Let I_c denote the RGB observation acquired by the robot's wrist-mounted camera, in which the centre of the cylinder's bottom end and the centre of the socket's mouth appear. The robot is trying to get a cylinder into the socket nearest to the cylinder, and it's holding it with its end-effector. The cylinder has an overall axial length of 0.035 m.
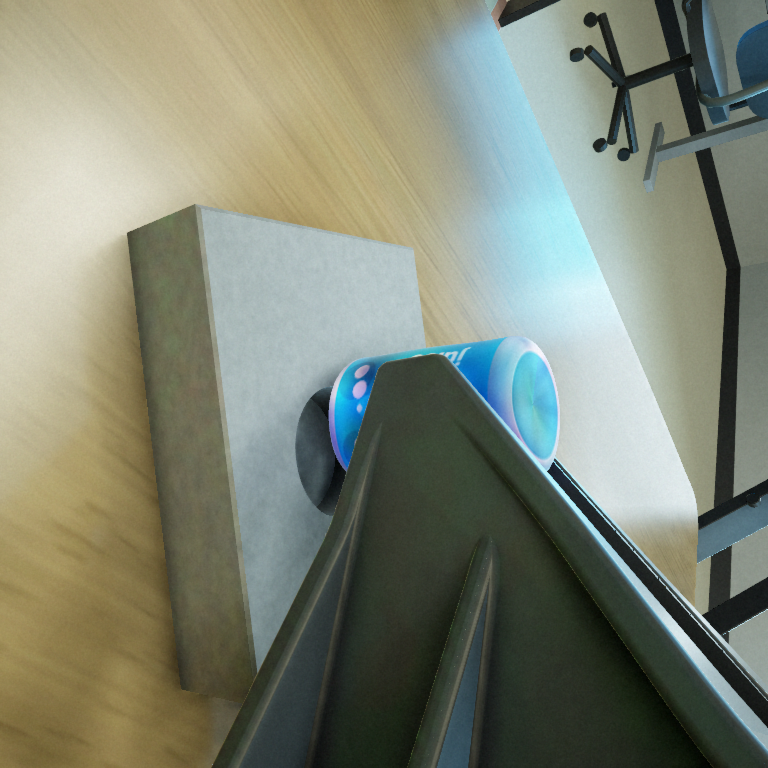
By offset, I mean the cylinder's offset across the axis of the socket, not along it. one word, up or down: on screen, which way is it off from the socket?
up
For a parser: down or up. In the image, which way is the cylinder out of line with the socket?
up
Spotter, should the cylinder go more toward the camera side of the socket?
Yes
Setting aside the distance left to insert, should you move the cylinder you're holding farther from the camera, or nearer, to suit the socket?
Nearer
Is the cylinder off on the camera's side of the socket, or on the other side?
the other side
